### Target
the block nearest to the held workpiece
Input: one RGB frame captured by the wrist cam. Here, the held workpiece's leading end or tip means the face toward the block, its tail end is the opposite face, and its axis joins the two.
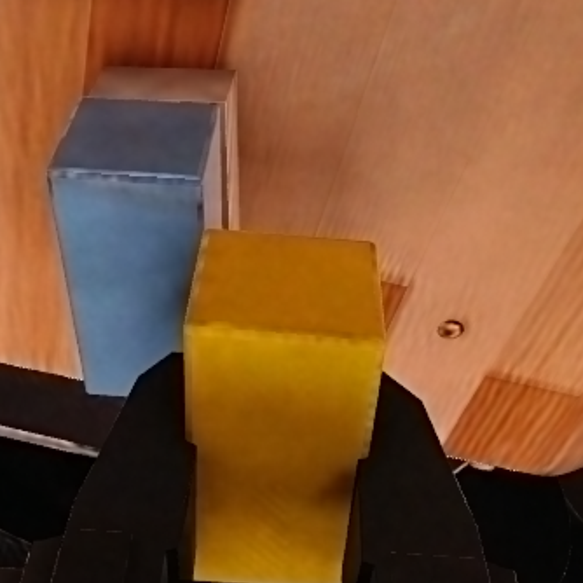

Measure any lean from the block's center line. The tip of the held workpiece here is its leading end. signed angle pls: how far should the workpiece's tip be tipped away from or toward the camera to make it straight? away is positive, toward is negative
-8°
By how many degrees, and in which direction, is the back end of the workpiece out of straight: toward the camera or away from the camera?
8°, toward the camera
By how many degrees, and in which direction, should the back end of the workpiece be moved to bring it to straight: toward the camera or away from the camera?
8°, away from the camera
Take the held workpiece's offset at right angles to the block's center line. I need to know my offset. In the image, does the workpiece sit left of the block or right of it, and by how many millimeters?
Right of it, 29.8 mm
